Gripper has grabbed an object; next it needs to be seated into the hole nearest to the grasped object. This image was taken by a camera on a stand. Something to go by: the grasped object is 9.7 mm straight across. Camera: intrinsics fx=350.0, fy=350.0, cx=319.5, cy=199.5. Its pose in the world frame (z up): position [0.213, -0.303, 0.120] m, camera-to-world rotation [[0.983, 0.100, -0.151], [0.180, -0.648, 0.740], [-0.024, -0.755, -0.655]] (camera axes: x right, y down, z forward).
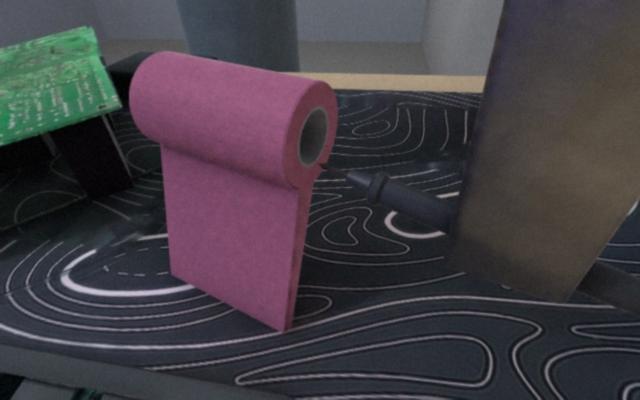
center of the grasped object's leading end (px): (318, 163)
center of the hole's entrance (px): (314, 137)
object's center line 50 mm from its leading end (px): (492, 236)
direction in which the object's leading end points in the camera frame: [-0.87, -0.39, 0.30]
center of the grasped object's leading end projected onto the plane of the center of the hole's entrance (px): (314, 162)
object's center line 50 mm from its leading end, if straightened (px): (502, 217)

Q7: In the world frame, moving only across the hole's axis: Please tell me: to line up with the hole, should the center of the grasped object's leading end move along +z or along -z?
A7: +z

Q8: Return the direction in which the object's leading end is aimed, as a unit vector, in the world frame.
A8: [-0.94, 0.32, 0.12]

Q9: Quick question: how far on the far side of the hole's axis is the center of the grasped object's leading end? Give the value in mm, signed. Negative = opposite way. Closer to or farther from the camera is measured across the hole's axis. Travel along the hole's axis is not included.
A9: 4.6

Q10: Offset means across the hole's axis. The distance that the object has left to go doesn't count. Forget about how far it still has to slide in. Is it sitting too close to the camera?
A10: No

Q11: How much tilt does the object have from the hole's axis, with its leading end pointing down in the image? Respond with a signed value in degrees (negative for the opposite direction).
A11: -6

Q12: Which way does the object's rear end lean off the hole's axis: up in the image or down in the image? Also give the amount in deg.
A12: down, 6 degrees

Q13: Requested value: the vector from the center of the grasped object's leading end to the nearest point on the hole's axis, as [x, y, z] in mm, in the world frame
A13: [0.1, 0.4, 8.2]

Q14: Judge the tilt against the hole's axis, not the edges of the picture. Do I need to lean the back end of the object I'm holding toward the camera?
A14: Yes.

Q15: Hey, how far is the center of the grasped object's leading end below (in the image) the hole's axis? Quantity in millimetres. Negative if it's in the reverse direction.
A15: 6.8

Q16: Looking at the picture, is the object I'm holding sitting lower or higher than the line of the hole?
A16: lower
